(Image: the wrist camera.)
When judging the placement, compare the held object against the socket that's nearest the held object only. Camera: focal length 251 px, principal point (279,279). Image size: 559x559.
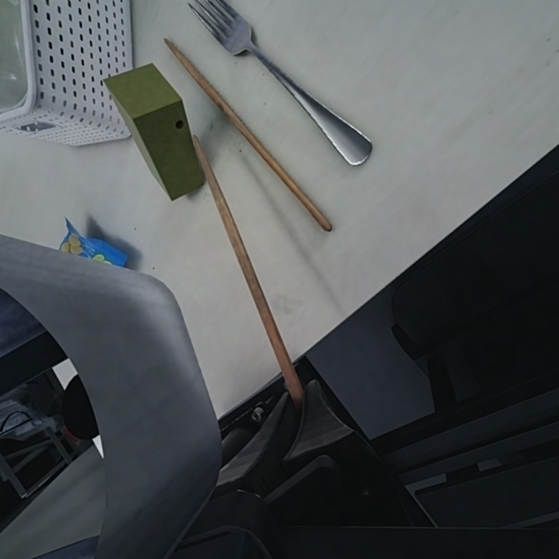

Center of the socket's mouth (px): (179,124)
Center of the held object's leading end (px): (193,135)
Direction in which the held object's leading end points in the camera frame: [-0.38, -0.87, 0.31]
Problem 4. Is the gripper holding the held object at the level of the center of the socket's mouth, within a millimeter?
No
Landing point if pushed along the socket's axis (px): (187,126)
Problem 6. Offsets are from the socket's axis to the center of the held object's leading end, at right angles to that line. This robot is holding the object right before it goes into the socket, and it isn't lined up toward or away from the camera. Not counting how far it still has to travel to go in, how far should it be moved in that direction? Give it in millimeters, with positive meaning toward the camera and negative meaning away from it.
+5.6 mm
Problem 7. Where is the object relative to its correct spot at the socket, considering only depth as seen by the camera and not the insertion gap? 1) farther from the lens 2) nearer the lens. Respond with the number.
1
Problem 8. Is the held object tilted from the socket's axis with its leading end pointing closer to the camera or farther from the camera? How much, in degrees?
Farther, 9 degrees
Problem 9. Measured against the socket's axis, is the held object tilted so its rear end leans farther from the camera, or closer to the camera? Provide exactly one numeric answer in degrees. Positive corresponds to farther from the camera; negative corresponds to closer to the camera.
-9
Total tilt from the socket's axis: 16 degrees
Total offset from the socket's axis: 6.5 mm
